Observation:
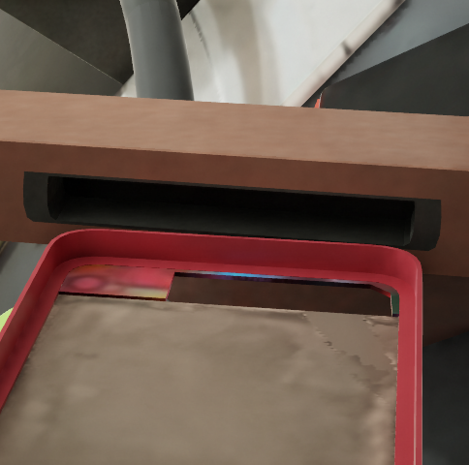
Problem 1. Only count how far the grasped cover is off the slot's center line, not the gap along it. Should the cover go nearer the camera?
Yes
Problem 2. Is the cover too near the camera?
No
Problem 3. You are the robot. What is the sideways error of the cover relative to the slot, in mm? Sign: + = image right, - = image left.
+4.4 mm
